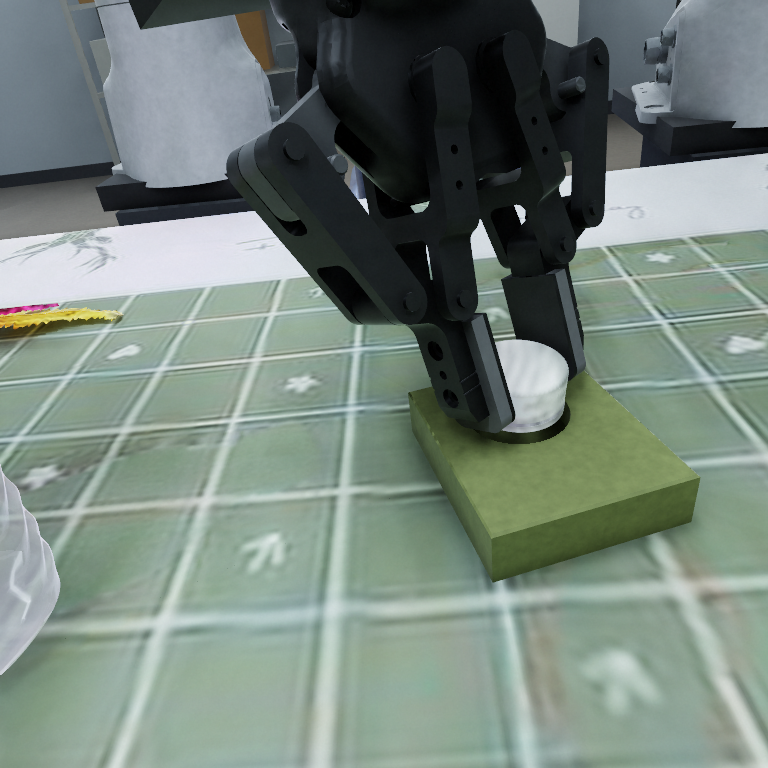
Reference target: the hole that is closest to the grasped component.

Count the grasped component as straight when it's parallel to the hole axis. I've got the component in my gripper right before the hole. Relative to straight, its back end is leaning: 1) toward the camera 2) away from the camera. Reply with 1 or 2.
1
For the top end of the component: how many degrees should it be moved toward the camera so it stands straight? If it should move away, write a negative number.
-4°
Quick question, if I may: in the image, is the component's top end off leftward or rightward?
It is off 4° rightward.
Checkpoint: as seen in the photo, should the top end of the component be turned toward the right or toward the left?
left
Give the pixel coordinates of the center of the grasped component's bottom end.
(516, 402)
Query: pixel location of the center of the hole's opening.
(517, 412)
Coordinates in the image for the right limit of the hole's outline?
(570, 412)
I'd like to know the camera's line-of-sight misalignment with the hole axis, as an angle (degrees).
54°
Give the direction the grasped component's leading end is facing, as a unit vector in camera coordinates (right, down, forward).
[0.06, 0.80, 0.60]
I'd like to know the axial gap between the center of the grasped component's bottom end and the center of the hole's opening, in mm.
4.0 mm
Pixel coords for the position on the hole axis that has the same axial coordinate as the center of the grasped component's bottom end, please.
(517, 402)
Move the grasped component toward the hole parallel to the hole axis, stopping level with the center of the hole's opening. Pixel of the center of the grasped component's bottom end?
(516, 412)
